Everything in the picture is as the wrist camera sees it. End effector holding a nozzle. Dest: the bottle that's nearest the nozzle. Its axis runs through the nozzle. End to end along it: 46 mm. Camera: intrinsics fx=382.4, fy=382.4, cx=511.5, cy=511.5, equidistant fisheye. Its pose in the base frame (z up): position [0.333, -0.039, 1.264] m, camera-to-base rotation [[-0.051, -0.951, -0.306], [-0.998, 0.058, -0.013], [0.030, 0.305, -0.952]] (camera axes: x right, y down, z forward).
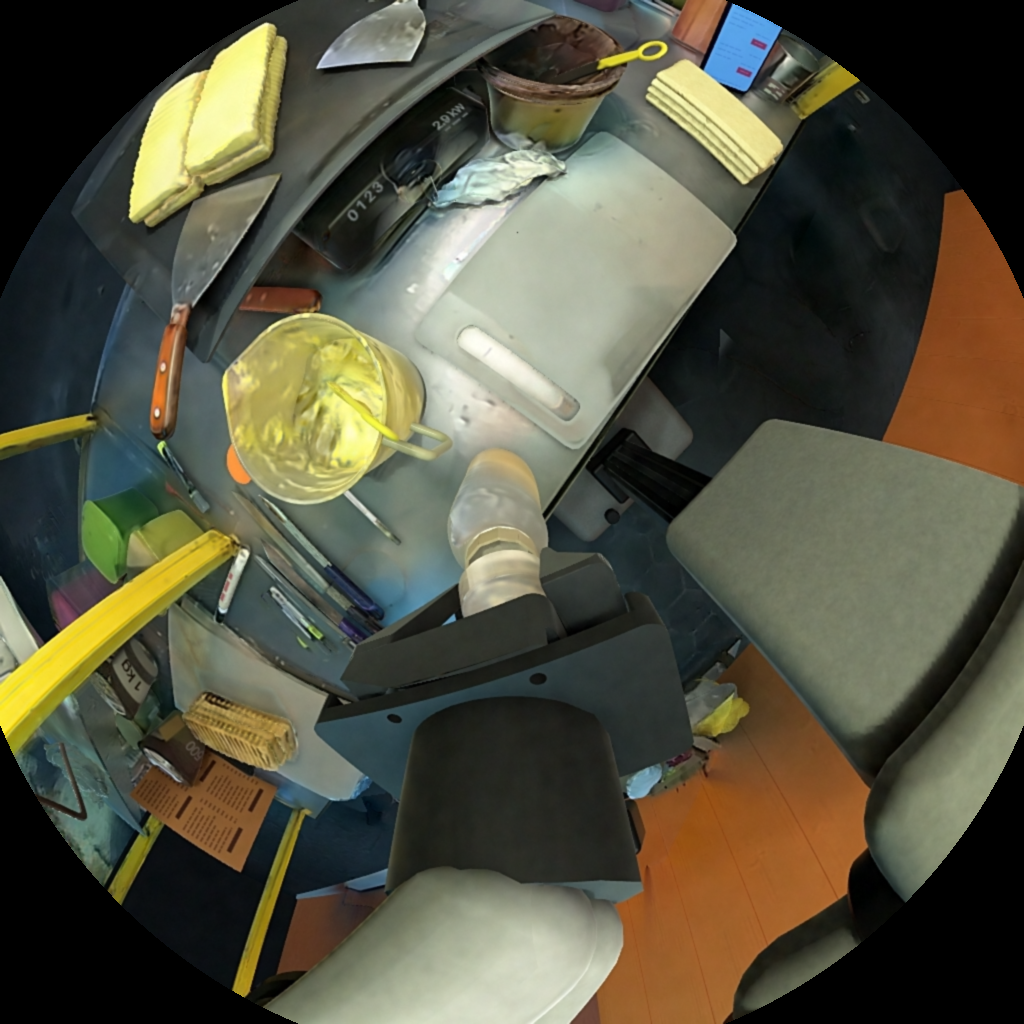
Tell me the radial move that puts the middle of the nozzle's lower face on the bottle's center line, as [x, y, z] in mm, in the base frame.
[0.1, 0.3, 0.0]

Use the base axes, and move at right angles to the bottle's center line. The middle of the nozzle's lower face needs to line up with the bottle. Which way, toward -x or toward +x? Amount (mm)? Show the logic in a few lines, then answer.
Move to the right ≈ -0.3 mm, along [-0.04, -1.00, 0.00]
Move away from the viewer ≈ 0.0 mm, along [-1.00, 0.04, 0.00]
x: -0.3 × -0.04 + 0.0 × -1.0 = 0.0 mm
Answer: 0.0 mm

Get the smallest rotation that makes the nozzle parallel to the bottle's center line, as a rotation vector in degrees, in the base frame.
[-5, 20, 0]

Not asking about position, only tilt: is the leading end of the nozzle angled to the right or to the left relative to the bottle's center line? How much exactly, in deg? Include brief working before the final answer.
Leading end at [503, 581]
10 mm back along its center line: [506, 597]
If it were straight, that would be at [503, 592]
The difference has a component of 2.3 px to the right
At about 2.19 px/mm, that's 2.3 / 2.19 = 1.1 mm
Its rear end leans asin(1.1 / 10) = 6° that way, so its leading end points to the left
Answer: Left, 6°

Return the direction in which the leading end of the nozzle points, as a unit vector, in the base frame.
[0.34, 0.09, -0.94]

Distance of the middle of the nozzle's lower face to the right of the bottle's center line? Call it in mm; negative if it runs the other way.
0.3

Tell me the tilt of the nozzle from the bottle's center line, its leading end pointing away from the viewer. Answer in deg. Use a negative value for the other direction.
-19

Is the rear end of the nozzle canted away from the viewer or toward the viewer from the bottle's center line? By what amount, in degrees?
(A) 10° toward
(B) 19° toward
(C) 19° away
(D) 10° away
C
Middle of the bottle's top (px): [502, 574]
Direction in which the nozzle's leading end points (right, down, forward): [-0.13, -0.60, 0.79]
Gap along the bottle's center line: 8.0 mm
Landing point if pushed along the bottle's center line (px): [503, 574]
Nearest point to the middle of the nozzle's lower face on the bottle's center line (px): [503, 581]
